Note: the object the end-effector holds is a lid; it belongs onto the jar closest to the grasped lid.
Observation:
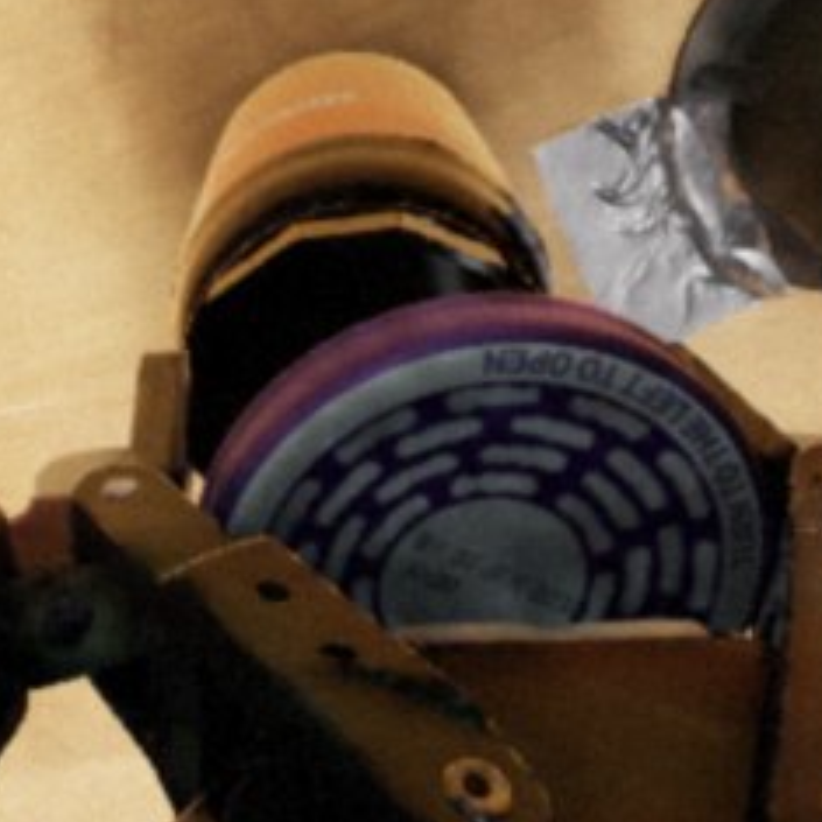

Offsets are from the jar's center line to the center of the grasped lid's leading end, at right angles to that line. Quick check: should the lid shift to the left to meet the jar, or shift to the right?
It should shift to the left.
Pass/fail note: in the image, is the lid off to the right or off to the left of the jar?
Off to the right
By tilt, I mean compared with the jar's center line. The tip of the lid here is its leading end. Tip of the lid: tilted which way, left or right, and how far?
7° to the left
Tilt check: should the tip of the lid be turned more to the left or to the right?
right
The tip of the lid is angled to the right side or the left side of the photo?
It is angled to the left side.
